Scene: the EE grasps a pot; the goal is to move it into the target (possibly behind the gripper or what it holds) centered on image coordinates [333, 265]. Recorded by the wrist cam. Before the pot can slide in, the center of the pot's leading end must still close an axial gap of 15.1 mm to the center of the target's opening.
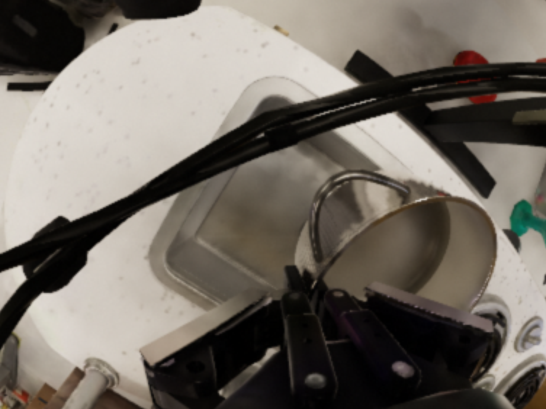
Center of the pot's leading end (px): (372, 244)
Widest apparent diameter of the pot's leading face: 143 px
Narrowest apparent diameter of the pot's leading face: 108 px
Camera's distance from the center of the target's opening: 22.9 cm
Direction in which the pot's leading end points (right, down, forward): [-0.02, -0.50, 0.87]
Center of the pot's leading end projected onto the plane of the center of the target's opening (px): (365, 238)
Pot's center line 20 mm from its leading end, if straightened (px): (382, 254)
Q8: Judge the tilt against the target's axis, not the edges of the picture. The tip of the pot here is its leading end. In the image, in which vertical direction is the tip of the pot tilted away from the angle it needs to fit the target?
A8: Up
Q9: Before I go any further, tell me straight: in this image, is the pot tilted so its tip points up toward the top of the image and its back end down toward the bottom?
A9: Yes
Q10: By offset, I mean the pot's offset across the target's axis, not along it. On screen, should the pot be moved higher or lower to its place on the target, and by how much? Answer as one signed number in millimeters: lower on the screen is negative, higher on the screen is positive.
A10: -22 mm
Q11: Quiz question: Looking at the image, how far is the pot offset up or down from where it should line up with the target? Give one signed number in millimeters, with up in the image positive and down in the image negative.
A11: +22 mm
